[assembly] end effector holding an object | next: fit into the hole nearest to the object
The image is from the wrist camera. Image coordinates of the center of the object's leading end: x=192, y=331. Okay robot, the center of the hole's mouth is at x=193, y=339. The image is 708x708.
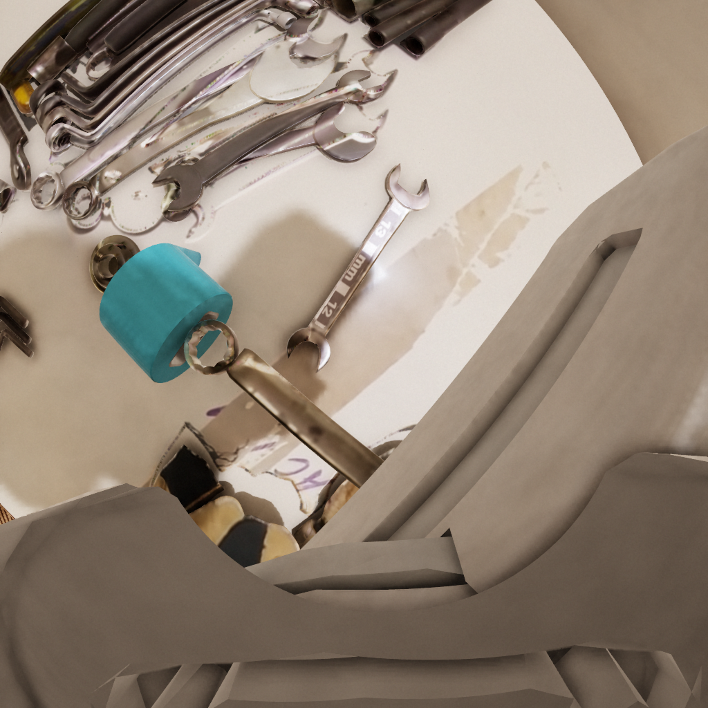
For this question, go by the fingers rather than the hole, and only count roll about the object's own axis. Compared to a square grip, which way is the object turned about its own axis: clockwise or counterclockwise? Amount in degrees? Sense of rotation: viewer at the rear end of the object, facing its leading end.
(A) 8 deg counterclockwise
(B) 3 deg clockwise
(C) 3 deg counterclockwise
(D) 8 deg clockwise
D

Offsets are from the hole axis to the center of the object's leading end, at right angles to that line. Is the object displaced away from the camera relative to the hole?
No

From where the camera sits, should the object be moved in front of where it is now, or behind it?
behind

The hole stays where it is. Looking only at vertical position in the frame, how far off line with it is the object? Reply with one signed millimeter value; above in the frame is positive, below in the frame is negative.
+2 mm

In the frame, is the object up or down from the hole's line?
It's up from the line in the frame.
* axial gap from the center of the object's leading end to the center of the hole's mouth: 0 mm

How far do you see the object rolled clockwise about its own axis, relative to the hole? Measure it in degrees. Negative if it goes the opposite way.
+8

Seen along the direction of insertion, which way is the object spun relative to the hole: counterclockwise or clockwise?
It's spun clockwise.
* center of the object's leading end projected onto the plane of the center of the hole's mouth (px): x=192, y=330

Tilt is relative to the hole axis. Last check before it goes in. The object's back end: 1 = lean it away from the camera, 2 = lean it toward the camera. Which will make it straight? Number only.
1

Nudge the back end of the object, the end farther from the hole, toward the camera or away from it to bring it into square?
Away from it
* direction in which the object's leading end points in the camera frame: [-0.78, -0.62, 0.06]
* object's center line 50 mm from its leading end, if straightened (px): x=283, y=412
